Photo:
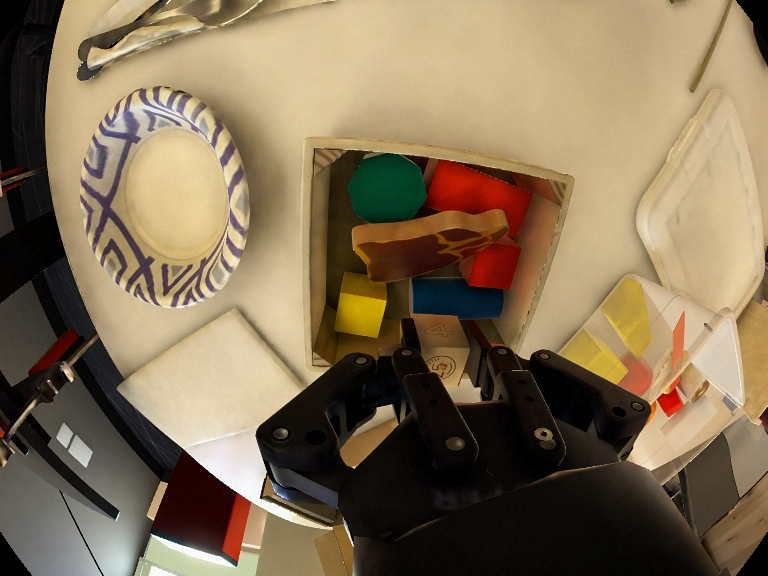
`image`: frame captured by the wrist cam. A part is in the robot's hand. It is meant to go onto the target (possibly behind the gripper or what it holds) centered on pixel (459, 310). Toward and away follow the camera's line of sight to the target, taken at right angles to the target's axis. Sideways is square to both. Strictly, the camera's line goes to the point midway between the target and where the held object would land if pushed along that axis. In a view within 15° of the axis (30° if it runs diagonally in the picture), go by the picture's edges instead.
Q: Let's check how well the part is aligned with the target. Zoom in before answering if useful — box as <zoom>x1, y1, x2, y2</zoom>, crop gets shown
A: <zoom>300, 200, 580, 480</zoom>
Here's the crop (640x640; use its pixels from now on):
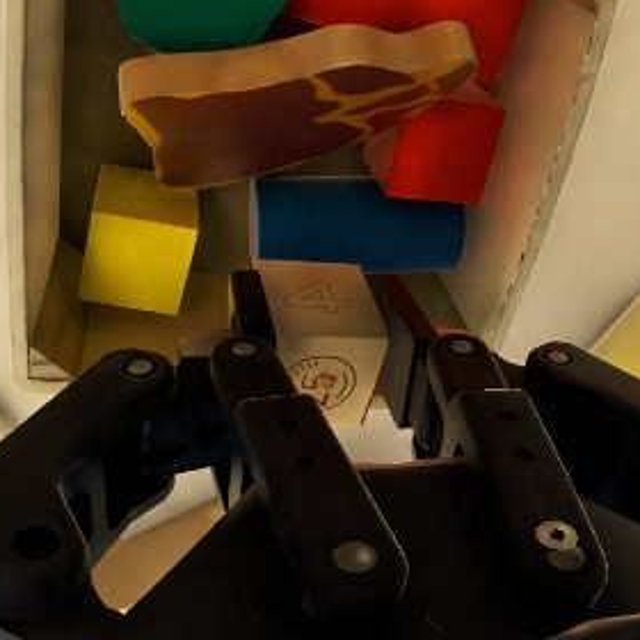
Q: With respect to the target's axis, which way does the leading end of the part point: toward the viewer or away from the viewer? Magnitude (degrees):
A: 2° toward
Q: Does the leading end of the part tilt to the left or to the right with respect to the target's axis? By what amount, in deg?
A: 0°
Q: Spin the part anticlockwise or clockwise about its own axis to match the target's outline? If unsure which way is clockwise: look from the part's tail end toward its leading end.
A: Anticlockwise
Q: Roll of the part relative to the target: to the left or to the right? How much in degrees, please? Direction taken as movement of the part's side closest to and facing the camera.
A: 6° right
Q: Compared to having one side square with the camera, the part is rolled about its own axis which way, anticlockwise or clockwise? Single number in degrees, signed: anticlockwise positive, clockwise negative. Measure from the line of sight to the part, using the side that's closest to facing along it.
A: -22
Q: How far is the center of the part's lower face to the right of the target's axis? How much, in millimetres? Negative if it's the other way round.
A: -23
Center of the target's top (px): (365, 251)
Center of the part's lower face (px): (295, 306)
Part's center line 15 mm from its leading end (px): (304, 343)
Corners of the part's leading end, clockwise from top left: (247, 257), (361, 263), (337, 349), (231, 345)
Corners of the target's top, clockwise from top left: (259, 237), (468, 231), (461, 264), (257, 271)
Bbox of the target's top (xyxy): [257, 231, 468, 271]
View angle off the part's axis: 39°
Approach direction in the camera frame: [-0.02, -0.47, 0.88]
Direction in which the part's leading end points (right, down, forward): [-0.04, -0.49, 0.87]
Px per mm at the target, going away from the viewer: 2.9
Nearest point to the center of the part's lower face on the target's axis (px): (381, 288)
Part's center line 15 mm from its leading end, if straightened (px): (304, 342)
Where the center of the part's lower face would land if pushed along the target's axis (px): (285, 267)
